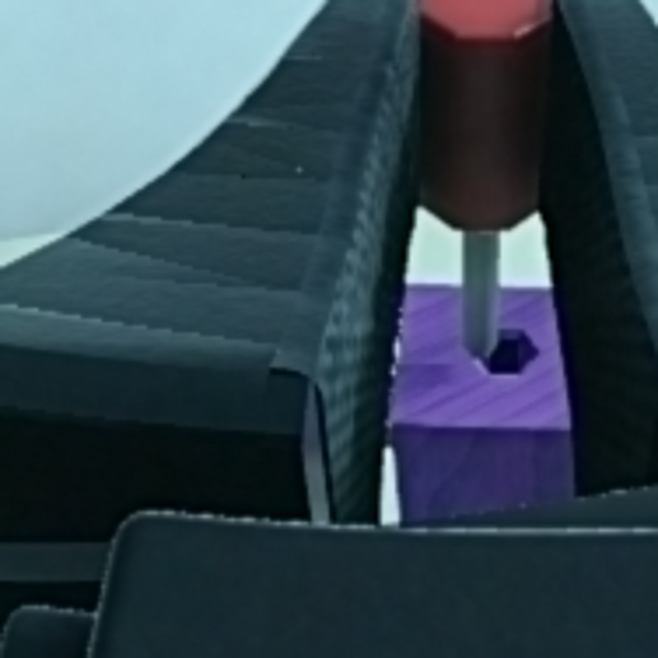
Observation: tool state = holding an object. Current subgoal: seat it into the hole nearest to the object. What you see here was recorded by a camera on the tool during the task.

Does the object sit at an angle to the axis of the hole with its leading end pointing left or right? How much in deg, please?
1° left
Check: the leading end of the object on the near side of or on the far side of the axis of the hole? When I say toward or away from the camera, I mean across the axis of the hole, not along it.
near side
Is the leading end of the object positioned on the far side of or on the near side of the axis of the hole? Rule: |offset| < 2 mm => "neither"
near side
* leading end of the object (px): (478, 354)
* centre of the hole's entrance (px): (503, 351)
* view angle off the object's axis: 42°
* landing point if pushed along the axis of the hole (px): (478, 370)
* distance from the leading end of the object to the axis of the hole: 3.9 mm
